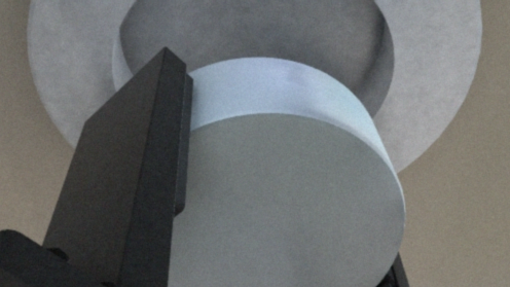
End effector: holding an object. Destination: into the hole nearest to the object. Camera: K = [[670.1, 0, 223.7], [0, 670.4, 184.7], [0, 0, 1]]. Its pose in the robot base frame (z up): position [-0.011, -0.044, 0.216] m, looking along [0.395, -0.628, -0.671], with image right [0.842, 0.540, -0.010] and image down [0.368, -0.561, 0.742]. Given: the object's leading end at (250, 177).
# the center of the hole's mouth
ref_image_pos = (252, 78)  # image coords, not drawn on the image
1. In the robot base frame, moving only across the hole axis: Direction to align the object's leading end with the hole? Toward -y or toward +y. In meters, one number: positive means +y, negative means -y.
0.0187
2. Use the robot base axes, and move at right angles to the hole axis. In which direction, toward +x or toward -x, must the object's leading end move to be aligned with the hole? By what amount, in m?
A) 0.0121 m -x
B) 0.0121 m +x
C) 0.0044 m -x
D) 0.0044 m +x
A
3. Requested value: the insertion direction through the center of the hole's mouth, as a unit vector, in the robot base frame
[0.00, 0.00, -1.00]
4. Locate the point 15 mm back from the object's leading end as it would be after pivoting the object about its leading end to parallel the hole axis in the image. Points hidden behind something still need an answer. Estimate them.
(251, 221)
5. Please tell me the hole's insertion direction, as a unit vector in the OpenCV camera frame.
[0.01, -0.74, 0.67]
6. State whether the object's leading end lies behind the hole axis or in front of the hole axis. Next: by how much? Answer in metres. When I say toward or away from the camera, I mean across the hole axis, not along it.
0.0222 m behind
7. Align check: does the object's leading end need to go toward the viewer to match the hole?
yes
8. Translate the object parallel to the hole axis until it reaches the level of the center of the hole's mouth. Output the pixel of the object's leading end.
(249, 141)
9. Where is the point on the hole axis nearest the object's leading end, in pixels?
(253, 114)
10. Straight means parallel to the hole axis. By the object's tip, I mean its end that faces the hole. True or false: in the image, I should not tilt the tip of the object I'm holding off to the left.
True
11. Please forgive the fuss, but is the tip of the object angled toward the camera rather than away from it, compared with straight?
No
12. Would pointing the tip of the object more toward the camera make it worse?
No
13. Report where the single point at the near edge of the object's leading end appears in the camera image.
(245, 56)
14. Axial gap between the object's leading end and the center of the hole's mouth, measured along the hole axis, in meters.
0.0135 m
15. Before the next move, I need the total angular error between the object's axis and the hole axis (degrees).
13
